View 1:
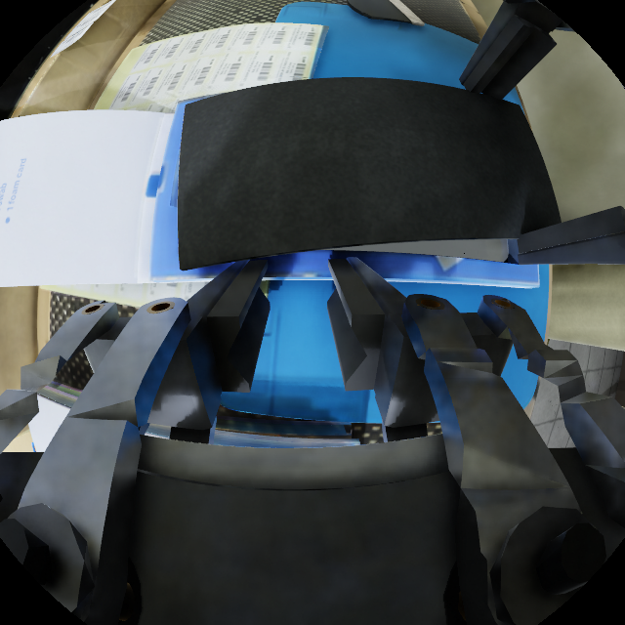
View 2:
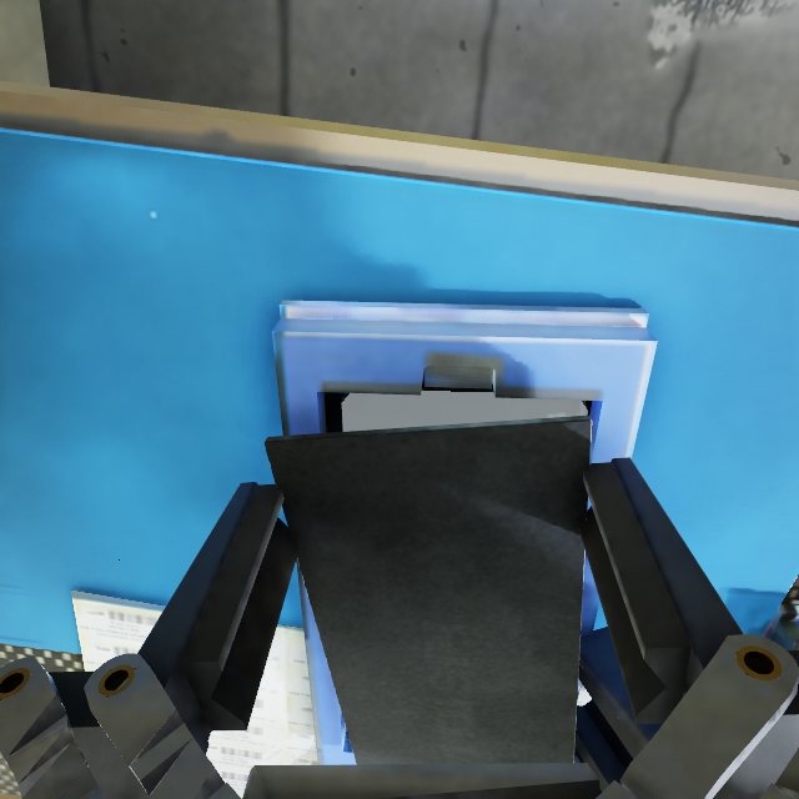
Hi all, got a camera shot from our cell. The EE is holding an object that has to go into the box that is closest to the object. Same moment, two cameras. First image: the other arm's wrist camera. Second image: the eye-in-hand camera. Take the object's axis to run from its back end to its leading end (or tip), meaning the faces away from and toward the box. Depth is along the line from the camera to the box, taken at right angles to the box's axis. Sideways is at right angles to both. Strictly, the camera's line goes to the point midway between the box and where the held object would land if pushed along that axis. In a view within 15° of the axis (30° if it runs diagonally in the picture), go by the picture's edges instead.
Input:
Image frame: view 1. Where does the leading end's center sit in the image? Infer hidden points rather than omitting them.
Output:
(396, 146)

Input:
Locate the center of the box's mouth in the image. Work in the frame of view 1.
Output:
(372, 168)

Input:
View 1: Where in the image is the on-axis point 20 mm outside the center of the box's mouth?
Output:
(384, 146)

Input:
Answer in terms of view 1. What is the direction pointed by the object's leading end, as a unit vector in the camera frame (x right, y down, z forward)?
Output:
[0.01, -0.04, 1.00]

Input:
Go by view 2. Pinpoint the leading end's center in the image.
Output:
(450, 653)

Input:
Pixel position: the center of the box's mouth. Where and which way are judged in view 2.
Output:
(446, 607)

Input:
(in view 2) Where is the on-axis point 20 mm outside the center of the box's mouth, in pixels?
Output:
(446, 656)

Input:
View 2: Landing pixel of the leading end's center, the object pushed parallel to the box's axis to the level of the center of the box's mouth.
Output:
(449, 599)

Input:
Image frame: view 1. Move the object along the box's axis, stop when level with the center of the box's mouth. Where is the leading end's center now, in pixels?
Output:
(381, 171)

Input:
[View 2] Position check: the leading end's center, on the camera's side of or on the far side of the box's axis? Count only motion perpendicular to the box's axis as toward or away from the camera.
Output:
camera's side

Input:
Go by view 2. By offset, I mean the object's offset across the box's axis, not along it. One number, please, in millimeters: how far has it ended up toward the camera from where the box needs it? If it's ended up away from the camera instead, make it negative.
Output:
+4 mm

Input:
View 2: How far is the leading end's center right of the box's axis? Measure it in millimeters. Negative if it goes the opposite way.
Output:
1

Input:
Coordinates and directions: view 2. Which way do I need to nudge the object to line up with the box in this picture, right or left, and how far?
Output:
Left, 1 mm

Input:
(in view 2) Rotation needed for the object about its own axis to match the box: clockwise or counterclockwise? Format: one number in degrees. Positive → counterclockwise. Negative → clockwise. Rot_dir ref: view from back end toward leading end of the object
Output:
-7

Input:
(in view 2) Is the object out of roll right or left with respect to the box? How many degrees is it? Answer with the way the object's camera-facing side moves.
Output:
left, 7°

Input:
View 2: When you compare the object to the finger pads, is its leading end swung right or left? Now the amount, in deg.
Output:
Hard to tell from this view: somewhere between 40° left and 6° right. A closer look or another angle would help.

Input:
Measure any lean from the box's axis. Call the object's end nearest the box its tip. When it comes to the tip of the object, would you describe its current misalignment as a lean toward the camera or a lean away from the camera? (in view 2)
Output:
Toward

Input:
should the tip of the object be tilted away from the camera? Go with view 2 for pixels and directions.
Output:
yes

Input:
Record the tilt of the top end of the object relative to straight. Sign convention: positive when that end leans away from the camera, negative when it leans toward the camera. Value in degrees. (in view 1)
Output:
-2°

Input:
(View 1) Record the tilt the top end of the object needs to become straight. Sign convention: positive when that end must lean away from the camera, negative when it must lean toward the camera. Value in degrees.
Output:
2°
